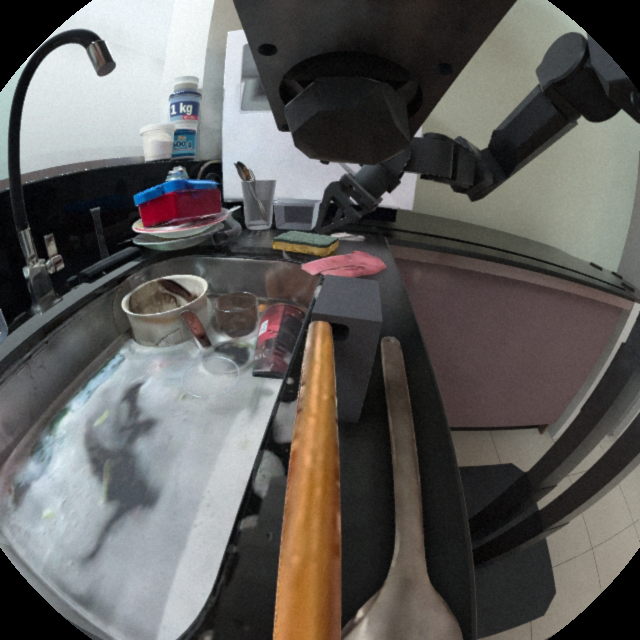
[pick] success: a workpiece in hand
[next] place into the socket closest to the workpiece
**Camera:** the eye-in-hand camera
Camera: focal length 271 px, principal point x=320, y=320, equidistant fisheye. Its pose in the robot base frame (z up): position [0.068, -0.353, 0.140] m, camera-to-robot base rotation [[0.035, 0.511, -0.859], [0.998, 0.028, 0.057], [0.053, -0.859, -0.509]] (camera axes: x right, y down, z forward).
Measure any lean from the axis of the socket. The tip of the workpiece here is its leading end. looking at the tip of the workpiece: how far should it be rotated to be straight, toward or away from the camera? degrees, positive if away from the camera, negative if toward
+4°
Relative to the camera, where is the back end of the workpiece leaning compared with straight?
Away from the camera
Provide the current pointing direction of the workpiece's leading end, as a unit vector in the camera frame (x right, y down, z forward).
[0.02, -0.58, 0.82]
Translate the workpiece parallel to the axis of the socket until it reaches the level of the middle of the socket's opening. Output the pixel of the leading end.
x=320, y=326
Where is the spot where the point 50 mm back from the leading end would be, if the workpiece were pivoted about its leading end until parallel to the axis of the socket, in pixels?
x=297, y=403
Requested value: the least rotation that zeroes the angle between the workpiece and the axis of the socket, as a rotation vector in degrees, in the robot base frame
[-1, -5, -8]
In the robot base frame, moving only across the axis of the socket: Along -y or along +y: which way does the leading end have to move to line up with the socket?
+y
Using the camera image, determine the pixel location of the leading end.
x=320, y=327
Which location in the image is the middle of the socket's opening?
x=334, y=331
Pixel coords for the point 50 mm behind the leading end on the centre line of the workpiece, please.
x=316, y=413
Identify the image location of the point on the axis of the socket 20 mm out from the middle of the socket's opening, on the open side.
x=329, y=356
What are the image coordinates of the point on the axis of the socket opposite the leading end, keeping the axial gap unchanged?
x=334, y=333
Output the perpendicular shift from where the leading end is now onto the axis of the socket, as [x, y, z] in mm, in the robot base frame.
[1.3, 7.0, -2.3]
